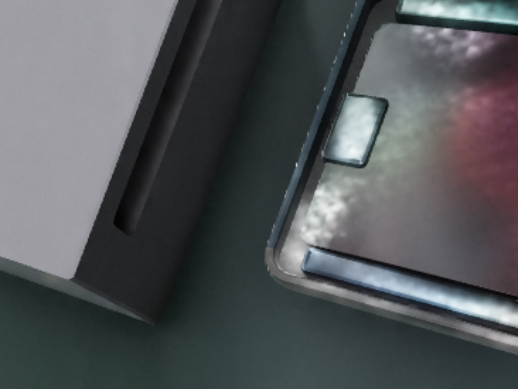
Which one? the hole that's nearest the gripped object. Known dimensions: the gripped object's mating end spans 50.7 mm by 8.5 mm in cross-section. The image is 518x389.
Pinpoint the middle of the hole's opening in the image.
(172, 100)

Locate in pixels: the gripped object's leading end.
(313, 132)

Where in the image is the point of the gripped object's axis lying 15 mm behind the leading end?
(411, 150)

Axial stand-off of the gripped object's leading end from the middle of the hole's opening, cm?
2.9 cm

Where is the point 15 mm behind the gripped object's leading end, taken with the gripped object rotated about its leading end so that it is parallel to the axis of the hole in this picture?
(410, 151)

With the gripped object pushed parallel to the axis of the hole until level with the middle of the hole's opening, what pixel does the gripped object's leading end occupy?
(154, 100)

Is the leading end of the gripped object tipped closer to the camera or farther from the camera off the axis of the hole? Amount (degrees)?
1° farther

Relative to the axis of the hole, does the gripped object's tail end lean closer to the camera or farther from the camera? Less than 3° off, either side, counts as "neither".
neither

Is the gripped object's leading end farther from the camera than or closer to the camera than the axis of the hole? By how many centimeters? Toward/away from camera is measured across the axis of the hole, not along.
0.8 cm closer

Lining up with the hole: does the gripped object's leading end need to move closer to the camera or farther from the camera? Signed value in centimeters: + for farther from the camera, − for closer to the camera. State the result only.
0.8

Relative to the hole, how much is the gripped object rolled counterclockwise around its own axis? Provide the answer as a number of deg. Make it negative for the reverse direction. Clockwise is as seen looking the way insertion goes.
2
